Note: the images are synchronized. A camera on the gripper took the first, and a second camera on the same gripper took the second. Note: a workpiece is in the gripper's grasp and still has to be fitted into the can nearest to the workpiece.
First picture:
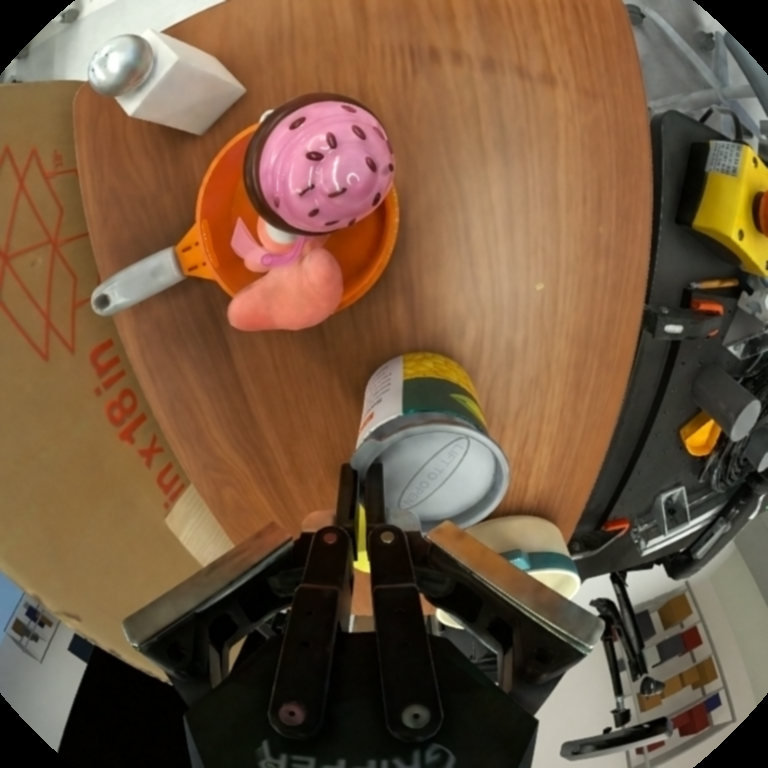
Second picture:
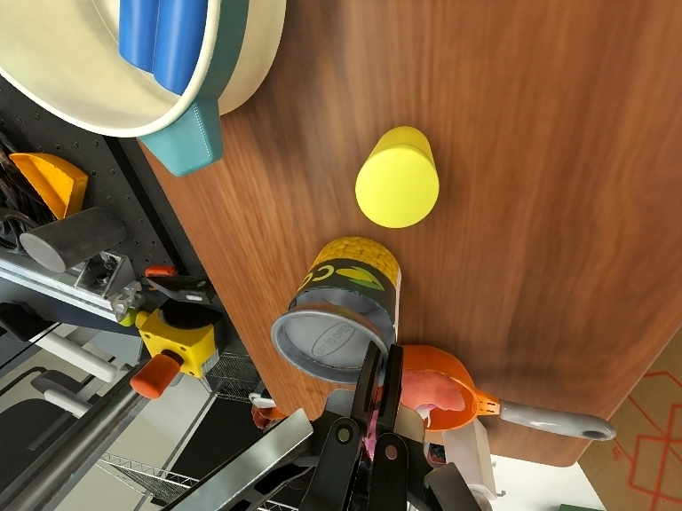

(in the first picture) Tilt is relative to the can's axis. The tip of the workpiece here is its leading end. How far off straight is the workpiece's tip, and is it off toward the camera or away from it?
6°, away from the camera
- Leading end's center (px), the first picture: (431, 475)
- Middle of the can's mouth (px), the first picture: (425, 466)
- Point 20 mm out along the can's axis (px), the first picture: (427, 500)
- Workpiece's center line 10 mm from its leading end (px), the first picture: (433, 490)
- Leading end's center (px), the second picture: (332, 337)
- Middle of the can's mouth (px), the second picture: (339, 329)
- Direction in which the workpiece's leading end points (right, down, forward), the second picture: [0.23, -0.62, 0.75]
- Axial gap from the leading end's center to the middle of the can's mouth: 5.9 mm
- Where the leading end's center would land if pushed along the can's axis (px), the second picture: (335, 329)
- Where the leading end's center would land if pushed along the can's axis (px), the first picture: (431, 466)
